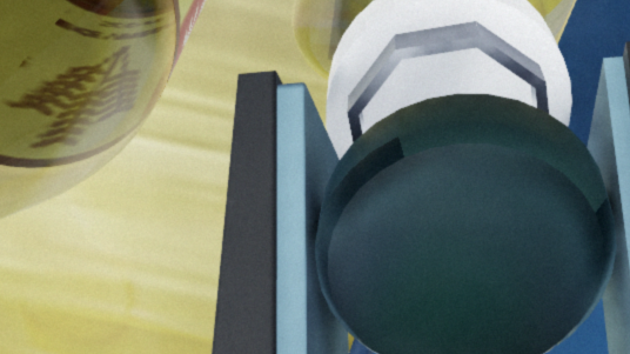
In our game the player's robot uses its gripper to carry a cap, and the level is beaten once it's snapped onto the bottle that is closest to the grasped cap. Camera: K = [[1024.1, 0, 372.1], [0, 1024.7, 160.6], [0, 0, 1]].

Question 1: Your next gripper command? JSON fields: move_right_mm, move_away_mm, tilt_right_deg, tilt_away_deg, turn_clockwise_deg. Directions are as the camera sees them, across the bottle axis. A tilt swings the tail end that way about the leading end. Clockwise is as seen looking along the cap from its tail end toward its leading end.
{"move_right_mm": 0.2, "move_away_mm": -1.9, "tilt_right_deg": 3, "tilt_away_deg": 1, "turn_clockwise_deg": 0}
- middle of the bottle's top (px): [451, 134]
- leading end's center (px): [462, 223]
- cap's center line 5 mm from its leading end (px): [463, 246]
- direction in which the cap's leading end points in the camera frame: [0.07, -0.45, 0.89]
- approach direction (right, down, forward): [0.01, -0.45, 0.89]
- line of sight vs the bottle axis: 26°
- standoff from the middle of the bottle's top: 19.0 mm
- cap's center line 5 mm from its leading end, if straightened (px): [466, 246]
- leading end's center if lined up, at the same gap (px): [462, 208]
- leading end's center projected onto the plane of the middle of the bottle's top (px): [451, 148]
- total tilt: 3°
